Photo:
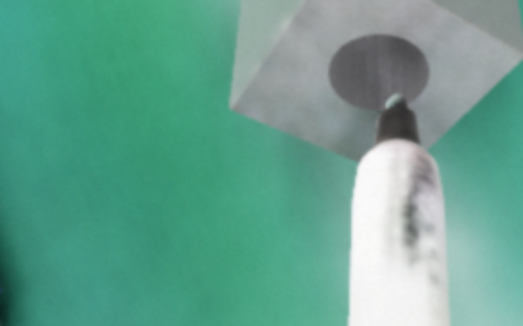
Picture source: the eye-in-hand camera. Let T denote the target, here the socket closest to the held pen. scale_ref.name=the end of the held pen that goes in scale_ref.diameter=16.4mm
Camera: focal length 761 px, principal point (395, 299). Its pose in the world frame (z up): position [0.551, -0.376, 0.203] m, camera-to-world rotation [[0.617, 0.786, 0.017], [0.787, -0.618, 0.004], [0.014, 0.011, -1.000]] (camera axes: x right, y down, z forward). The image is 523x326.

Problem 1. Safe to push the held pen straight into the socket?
Not yet. Move the held pen 3.4 mm left and 3.5 mm to the near side. Then push it straight in.

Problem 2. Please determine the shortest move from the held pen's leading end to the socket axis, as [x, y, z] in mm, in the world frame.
[-3.5, -1.7, 3.0]

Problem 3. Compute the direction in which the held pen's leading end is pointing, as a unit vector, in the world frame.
[-0.67, 0.53, -0.52]

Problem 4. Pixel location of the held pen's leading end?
(397, 96)

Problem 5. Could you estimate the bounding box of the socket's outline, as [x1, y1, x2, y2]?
[328, 33, 429, 111]

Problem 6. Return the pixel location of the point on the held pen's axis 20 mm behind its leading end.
(398, 175)

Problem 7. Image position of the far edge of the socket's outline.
(380, 111)

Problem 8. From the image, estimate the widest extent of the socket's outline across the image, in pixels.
102

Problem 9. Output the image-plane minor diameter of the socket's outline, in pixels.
77

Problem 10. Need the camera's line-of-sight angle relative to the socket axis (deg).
44

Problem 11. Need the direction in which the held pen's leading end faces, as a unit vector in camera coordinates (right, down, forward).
[-0.01, -0.86, 0.51]

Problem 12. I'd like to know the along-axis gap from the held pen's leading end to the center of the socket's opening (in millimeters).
2.5

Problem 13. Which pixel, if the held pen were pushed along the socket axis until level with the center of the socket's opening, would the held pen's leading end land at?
(396, 87)

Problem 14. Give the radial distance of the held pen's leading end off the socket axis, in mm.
4.9
